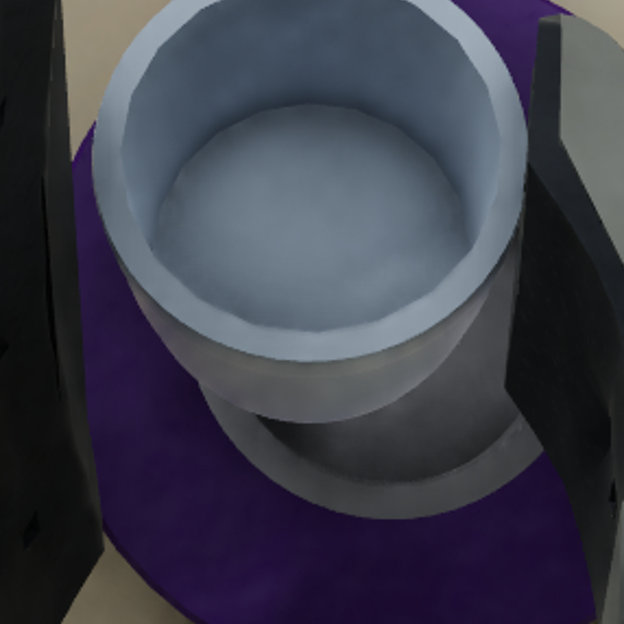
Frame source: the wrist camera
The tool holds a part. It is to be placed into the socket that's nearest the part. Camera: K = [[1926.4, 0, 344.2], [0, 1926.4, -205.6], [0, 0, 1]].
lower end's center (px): [311, 263]
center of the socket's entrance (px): [390, 298]
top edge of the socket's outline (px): [389, 125]
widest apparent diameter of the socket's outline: 358 px
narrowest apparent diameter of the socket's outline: 345 px
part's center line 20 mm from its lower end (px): [311, 160]
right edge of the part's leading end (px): [474, 263]
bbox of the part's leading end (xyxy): [149, 113, 473, 427]
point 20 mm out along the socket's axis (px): [400, 271]
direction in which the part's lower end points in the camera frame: [-0.01, 0.55, 0.83]
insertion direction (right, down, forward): [-0.01, 0.34, 0.94]
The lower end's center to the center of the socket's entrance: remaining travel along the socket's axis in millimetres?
Hard to tell from nearly end-on: roughly 4 to 21 mm. A look from the side would help.
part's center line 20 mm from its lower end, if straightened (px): [311, 228]
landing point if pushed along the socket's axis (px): [311, 279]
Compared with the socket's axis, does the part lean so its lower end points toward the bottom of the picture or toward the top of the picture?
down
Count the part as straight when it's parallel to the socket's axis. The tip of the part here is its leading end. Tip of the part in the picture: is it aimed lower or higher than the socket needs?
lower
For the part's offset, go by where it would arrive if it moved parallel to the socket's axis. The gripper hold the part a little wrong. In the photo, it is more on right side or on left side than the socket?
Left side
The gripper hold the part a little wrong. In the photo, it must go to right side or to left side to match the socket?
Right side
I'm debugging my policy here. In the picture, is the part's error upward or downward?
Upward
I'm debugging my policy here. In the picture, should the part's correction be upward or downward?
Downward
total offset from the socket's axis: 6.6 mm
